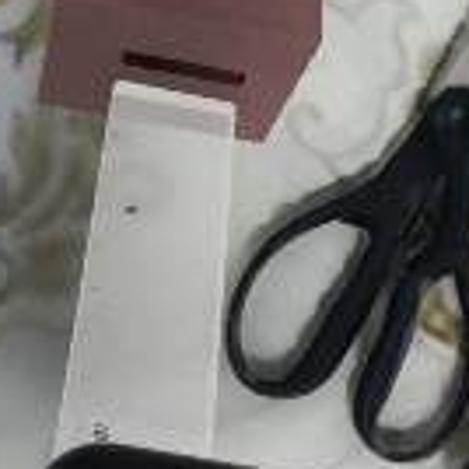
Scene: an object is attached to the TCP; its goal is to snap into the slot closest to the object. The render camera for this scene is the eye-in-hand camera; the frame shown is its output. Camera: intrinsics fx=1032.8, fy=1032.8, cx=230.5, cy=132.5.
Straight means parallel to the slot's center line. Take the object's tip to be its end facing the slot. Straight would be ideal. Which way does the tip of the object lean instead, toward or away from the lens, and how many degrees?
Away from the lens, 5°

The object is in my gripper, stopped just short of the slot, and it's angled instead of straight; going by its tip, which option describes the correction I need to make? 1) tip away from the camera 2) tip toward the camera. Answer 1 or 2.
2

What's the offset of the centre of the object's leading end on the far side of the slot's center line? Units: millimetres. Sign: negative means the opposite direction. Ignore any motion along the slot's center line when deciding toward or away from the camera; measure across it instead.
0.7
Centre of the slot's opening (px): (184, 68)
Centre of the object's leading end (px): (174, 97)
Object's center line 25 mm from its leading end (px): (164, 182)
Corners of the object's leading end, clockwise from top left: (115, 79), (236, 103), (231, 115), (112, 91)
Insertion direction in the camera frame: [0.06, -0.86, 0.51]
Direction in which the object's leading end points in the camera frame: [0.06, -0.81, 0.59]
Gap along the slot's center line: 8.2 mm
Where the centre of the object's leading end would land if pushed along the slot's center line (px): (177, 69)
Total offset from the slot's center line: 1.7 mm
